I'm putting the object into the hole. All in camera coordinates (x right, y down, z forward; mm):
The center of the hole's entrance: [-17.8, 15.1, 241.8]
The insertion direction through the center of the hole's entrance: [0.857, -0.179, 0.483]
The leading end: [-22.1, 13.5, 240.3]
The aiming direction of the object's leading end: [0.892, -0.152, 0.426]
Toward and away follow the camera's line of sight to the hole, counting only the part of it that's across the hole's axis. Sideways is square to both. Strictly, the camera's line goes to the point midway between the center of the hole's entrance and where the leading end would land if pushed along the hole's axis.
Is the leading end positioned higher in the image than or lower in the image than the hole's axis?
Higher
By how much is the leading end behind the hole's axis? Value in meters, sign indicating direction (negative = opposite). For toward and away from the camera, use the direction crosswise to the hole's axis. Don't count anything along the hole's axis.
0.000
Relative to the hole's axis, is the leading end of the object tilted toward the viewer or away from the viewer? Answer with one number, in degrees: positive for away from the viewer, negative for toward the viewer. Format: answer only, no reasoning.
-4
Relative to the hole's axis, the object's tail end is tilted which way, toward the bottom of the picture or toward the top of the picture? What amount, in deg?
2 deg up
